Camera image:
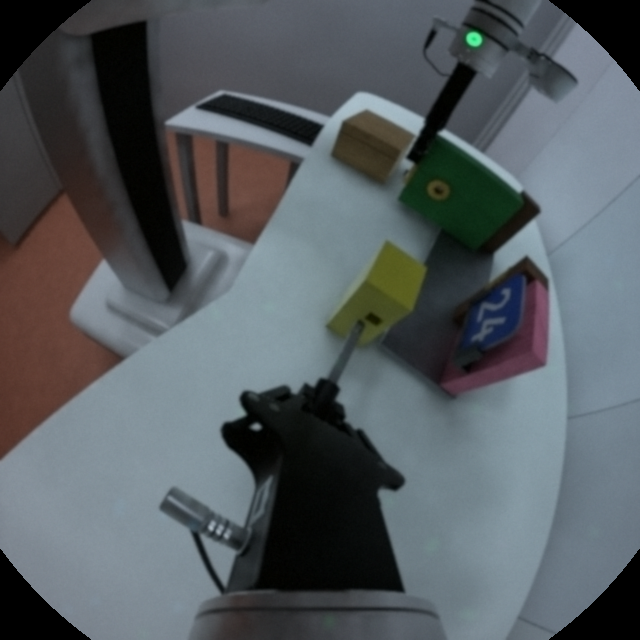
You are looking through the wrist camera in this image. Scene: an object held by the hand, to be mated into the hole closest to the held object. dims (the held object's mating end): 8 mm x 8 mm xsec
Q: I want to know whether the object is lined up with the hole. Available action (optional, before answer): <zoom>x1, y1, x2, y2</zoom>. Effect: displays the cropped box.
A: <zoom>310, 280, 410, 380</zoom>
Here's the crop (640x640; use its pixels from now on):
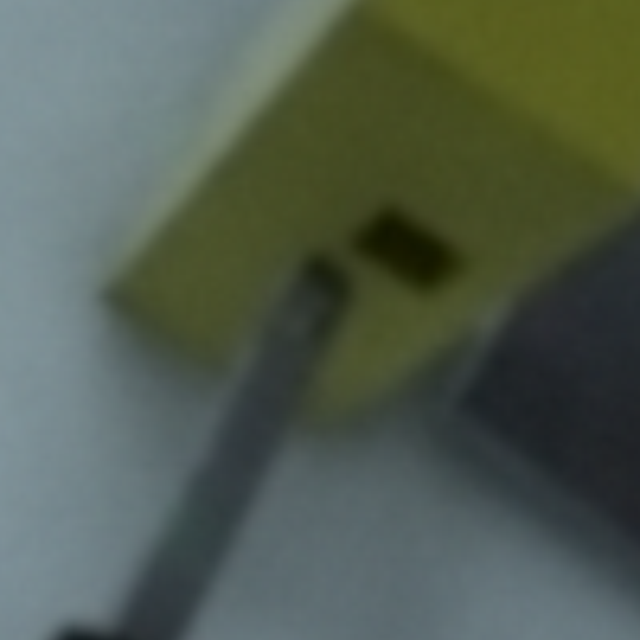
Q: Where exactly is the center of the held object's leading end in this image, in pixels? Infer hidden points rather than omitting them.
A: [326, 266]
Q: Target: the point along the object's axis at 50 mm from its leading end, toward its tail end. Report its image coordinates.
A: [153, 609]
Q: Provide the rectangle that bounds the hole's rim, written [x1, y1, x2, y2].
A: [343, 203, 478, 300]
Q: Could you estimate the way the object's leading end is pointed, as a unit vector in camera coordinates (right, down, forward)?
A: [0.45, -0.75, 0.48]
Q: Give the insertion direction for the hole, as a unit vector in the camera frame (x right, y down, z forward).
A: [0.46, -0.76, 0.45]
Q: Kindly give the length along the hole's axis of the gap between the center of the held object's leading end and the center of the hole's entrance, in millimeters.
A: 7.3 mm
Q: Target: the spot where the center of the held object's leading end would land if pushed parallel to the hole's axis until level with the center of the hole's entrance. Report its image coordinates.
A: [348, 221]
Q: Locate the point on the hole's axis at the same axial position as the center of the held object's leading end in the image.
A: [388, 298]
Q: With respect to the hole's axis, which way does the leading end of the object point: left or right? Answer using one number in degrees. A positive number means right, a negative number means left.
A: 0
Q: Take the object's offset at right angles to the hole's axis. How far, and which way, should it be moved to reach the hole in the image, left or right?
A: 8.6 mm right
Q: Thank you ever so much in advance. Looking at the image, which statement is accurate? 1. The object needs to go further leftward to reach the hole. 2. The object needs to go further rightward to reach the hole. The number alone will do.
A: 2
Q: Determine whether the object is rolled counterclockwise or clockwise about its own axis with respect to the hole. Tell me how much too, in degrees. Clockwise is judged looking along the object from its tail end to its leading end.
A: Can't tell exactly from this view: probably between 37 degrees clockwise and 7 degrees counterclockwise. I'd look again from closer, or from another side.
